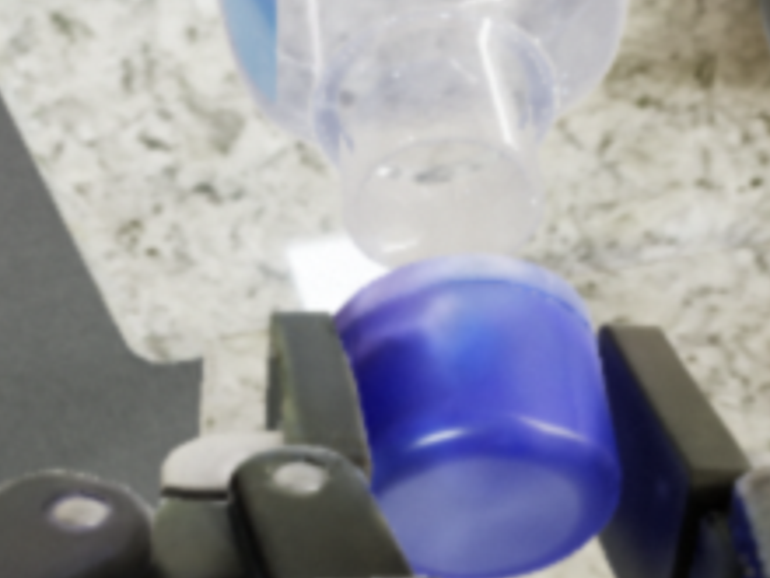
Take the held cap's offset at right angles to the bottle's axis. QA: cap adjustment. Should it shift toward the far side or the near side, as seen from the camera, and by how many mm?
Far side, 1.7 mm
